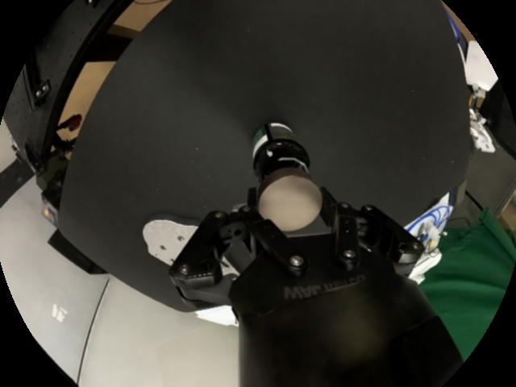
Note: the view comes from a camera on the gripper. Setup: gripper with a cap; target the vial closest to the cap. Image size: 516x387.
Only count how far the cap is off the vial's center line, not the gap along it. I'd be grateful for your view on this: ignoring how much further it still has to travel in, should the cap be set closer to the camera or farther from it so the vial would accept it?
closer

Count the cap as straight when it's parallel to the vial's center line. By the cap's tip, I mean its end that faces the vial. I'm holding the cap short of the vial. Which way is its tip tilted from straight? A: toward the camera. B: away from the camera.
B

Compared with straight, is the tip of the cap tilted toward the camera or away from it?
The tip is tilted 5° away from the camera.

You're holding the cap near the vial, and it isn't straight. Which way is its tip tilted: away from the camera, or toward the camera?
away

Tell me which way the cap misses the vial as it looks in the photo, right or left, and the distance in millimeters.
Left, 2.8 millimeters

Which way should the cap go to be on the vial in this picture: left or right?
right

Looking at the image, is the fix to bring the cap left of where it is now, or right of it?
The fix is to bring it right.
